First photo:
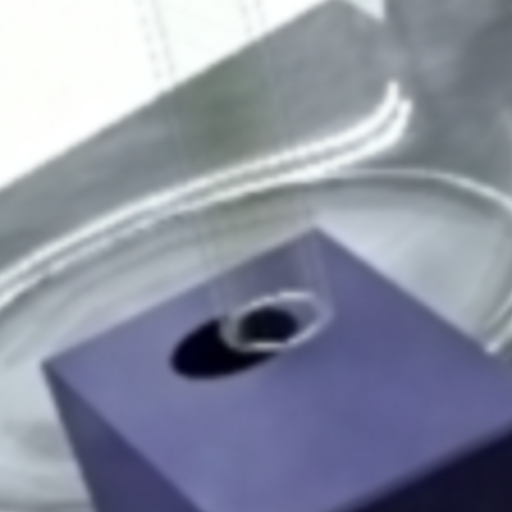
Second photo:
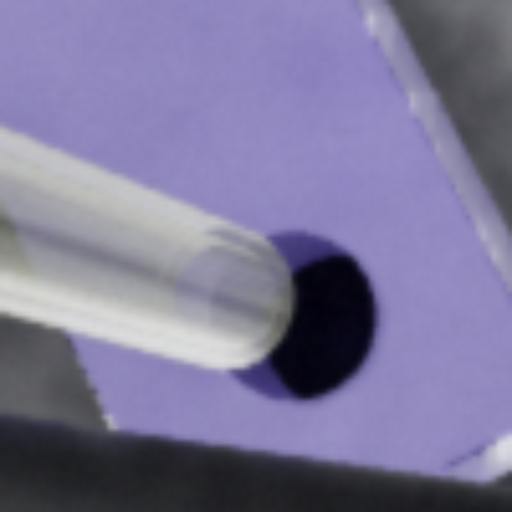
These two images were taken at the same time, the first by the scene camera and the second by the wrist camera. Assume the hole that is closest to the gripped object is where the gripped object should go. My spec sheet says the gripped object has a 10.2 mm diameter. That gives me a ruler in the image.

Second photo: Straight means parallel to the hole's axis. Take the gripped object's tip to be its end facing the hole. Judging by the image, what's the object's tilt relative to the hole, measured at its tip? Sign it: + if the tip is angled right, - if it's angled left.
5°

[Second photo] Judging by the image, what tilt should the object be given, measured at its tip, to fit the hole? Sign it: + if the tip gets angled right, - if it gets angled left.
-5°

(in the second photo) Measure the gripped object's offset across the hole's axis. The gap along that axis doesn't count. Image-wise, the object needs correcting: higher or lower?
Lower

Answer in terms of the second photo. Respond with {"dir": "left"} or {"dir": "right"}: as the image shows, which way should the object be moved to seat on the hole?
{"dir": "right"}

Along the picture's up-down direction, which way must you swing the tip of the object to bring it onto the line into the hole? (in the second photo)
Upward

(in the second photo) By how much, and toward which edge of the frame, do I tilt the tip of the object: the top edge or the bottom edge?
2° toward the top edge

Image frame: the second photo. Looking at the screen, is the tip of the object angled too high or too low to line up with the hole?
Too low
